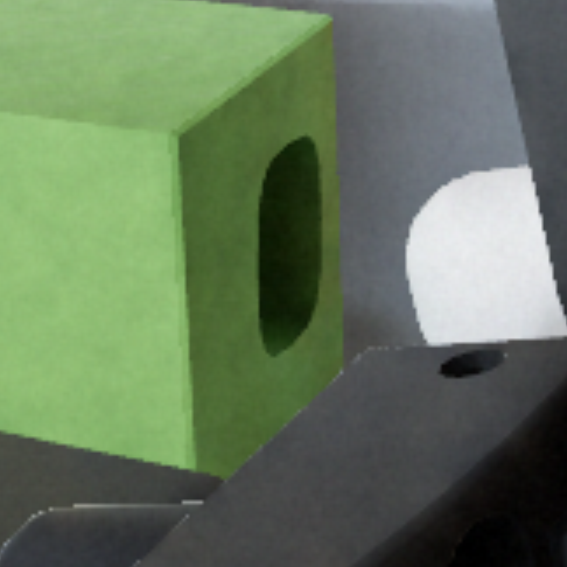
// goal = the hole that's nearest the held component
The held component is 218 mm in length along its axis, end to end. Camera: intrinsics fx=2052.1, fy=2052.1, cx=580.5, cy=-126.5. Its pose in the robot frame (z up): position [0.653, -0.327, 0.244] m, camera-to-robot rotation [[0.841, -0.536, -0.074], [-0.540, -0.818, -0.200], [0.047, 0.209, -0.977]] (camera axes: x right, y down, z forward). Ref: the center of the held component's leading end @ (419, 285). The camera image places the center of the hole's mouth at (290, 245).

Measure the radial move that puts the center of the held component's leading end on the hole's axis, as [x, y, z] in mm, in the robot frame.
[1.1, 4.9, 5.0]
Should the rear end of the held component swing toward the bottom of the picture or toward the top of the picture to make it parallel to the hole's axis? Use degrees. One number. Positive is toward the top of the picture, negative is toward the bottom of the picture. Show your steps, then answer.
Leading end at (419, 285)
10 mm back along its center line: (513, 276)
If it were straight, that would be at (516, 299)
The difference has a component of 22.6 px toward the top of the picture
At about 10.65 px/mm, that's 22.6 / 10.65 = 2.1 mm
Its rear end leans asin(2.1 / 10) = 12° that way, so its leading end points toward the bottom of the picture
Final answer: -12
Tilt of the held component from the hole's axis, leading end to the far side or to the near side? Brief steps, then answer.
If it were straight, the held component would be seen about 70° from end-on
It's seen about 65° from end-on
Its rear end leans 70 - 65 = 5° to the near side, so its leading end points to the far side
Final answer: far side
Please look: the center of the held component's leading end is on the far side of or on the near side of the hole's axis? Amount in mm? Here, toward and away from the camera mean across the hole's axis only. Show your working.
Leading end at (419, 285), hole at (290, 245)
Gap along the axis ≈ 11.1 mm
Pushed straight in, it lands at (314, 270)
Its miss has a component of 27.4 px to the far side
Scale that way ≈ 4.06 px/mm
Offset = 27.4 / 4.06 = 6.7 mm
Final answer: far side, 6.7 mm
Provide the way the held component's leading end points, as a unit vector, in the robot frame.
[-0.89, 0.31, -0.34]
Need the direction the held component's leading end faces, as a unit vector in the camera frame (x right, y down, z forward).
[-0.93, 0.15, 0.33]
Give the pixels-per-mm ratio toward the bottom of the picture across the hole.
10.6
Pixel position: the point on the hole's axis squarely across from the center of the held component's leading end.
(398, 260)
